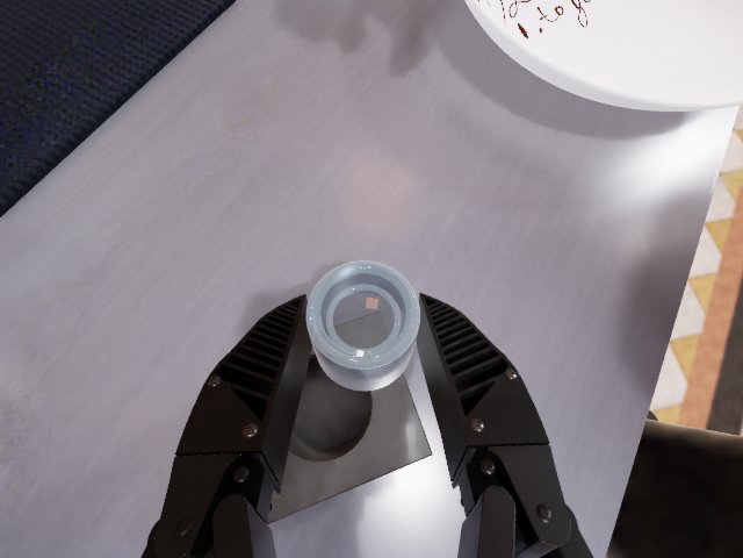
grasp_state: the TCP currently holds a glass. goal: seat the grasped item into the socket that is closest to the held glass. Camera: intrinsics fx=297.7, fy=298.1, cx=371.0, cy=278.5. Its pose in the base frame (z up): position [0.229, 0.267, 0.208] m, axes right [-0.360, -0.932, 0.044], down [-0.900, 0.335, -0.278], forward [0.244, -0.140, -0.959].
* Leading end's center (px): (364, 338)
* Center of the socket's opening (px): (322, 404)
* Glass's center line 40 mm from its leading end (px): (363, 311)
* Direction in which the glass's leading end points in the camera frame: [-0.02, 0.44, 0.90]
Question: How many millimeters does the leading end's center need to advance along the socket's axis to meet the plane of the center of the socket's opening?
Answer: Hard to tell from nearly end-on: roughly 1 to 19 mm. A look from the side would help.
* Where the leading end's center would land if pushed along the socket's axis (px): (363, 340)
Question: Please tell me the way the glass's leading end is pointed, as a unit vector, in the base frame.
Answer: [-0.17, 0.04, -0.98]
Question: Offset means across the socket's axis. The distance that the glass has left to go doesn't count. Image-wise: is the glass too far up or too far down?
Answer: Too far up
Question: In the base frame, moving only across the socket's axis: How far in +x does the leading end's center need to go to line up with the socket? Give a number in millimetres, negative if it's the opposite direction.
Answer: -23
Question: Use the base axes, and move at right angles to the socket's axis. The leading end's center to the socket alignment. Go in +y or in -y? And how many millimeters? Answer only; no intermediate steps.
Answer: +y, 31 mm
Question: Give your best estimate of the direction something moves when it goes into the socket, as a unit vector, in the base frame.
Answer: [0.00, 0.00, -1.00]
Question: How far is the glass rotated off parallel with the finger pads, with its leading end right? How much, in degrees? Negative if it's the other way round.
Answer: 0
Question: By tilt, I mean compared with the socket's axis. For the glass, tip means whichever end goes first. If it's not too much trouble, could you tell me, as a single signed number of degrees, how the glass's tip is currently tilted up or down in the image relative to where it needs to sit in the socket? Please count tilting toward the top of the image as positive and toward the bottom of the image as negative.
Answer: -10°
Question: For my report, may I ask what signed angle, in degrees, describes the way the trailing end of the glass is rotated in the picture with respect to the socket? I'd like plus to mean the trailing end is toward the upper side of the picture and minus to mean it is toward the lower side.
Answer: +10°
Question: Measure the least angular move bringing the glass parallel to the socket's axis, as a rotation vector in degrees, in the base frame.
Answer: [-2, -10, 0]
